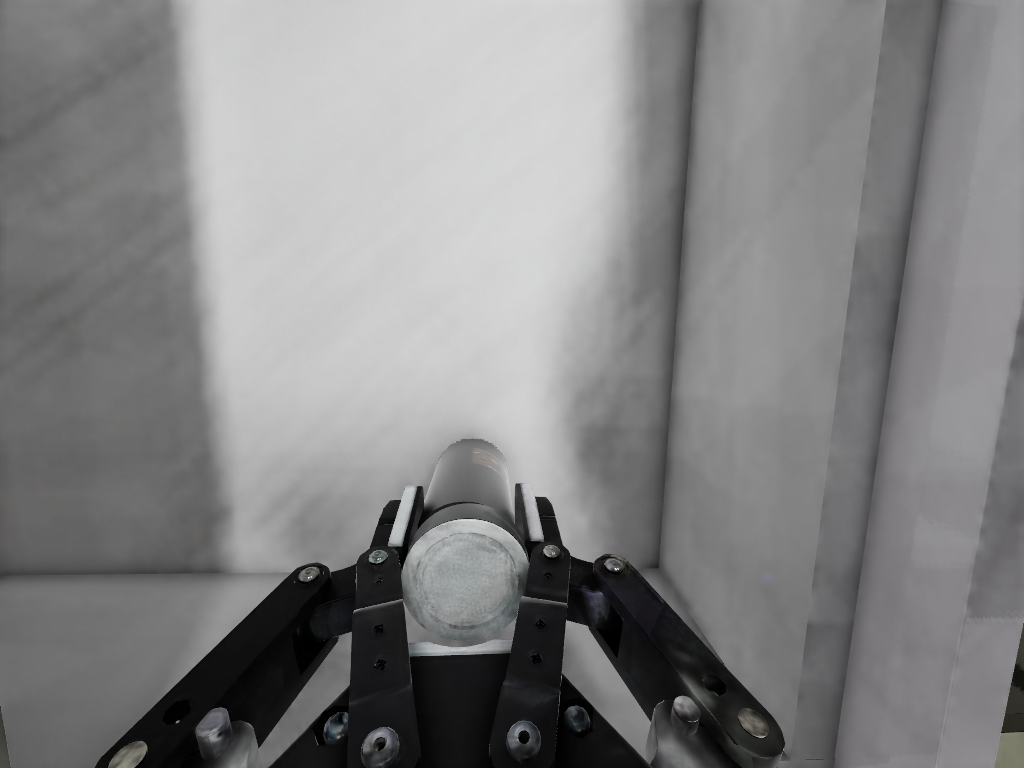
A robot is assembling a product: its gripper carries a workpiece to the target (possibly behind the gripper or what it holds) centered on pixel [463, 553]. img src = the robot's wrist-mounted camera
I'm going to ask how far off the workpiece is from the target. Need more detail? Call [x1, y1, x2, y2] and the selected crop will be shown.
[350, 410, 580, 640]
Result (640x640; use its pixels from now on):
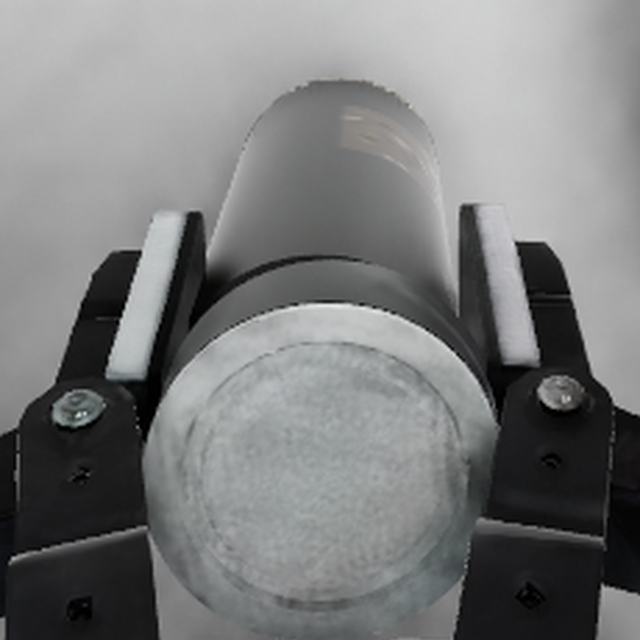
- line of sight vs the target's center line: 30°
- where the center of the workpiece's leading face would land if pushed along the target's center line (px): (333, 366)
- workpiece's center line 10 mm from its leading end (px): (324, 463)

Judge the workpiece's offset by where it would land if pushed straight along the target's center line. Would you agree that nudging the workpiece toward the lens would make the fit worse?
Yes

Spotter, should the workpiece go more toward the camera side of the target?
No
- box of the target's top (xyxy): [164, 255, 466, 535]

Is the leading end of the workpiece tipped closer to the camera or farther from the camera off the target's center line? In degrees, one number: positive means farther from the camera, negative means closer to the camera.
+1
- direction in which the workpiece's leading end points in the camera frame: [-0.05, -0.12, 0.99]
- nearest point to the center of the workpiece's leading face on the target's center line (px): (309, 452)
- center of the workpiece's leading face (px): (328, 418)
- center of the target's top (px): (316, 398)
